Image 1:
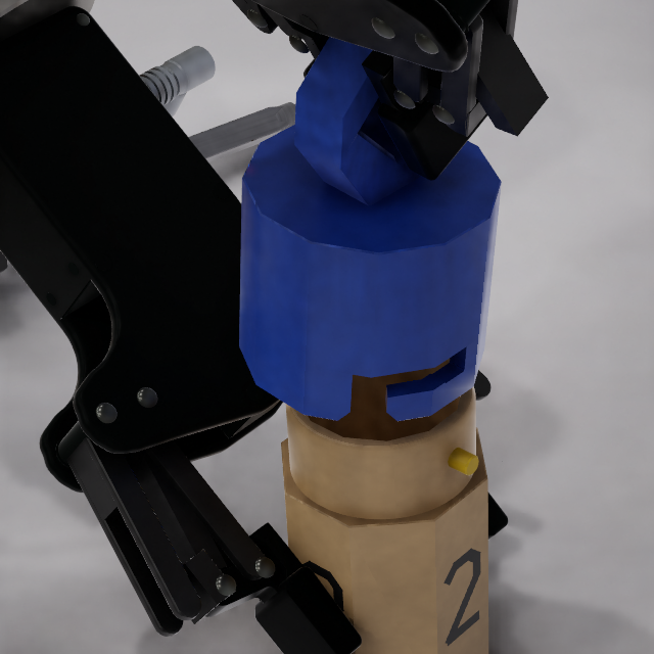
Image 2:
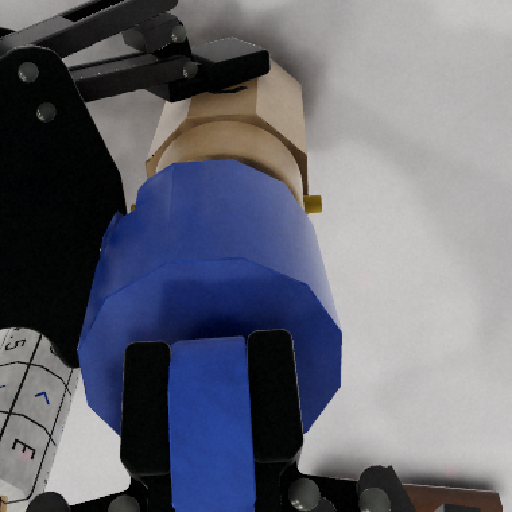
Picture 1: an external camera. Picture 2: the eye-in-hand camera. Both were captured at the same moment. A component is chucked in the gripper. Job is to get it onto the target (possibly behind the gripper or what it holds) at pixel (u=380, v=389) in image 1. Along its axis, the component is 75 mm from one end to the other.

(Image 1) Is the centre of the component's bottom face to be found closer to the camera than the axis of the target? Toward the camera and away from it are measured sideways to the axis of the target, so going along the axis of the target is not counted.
no
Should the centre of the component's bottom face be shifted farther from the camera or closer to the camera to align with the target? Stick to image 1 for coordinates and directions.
closer
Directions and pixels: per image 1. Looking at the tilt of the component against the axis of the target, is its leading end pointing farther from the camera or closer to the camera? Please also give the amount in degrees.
2° farther
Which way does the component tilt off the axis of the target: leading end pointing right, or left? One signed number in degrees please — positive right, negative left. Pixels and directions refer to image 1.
-5
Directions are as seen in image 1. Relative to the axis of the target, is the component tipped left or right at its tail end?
right
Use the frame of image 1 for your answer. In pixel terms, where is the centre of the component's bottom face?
[362, 348]
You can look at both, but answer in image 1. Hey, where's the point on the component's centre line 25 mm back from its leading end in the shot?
[368, 247]
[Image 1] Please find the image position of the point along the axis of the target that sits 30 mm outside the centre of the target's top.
[375, 268]
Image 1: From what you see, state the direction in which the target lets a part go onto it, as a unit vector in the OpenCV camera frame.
[0.04, 0.81, 0.58]
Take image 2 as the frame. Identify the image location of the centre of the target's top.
[224, 224]
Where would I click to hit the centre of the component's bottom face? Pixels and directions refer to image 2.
[210, 254]
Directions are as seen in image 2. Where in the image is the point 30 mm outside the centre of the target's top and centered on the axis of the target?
[217, 299]
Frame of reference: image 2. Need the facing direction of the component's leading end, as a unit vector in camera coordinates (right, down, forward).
[-0.07, -0.48, 0.87]
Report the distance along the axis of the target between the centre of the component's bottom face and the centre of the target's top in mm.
10.1 mm
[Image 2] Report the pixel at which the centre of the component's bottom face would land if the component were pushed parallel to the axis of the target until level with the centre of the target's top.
[213, 231]
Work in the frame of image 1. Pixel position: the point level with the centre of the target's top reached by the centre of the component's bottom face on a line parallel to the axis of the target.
[363, 388]
